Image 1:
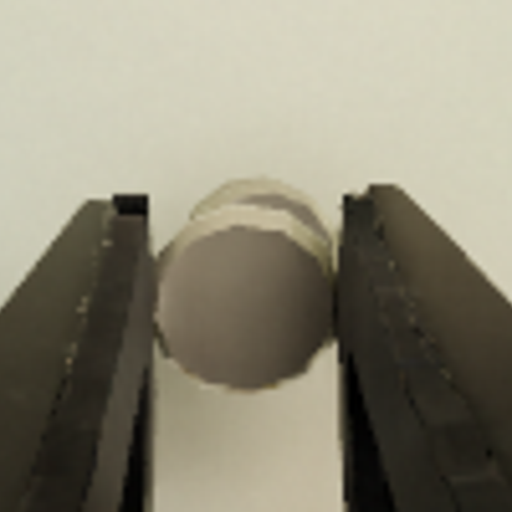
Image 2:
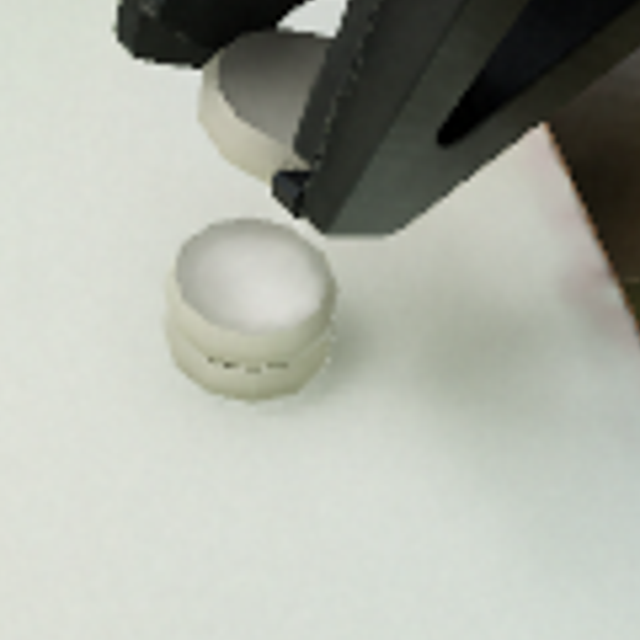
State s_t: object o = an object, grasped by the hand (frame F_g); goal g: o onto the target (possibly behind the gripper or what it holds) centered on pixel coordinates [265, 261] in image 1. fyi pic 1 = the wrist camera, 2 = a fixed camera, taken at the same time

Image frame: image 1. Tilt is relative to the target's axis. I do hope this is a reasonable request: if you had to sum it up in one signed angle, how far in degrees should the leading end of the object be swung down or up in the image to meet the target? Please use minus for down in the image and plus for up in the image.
-6.6°
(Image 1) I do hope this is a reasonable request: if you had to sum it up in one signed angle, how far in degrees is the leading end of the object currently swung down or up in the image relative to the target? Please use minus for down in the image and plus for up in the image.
+6.6°
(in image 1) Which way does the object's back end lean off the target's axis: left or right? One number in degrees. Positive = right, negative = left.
-3.7
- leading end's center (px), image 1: (244, 294)
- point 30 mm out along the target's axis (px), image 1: (304, 306)
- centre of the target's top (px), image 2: (251, 274)
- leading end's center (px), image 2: (292, 127)
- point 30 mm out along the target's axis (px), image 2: (266, 20)
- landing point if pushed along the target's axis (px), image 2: (280, 299)
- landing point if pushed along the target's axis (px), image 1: (226, 263)
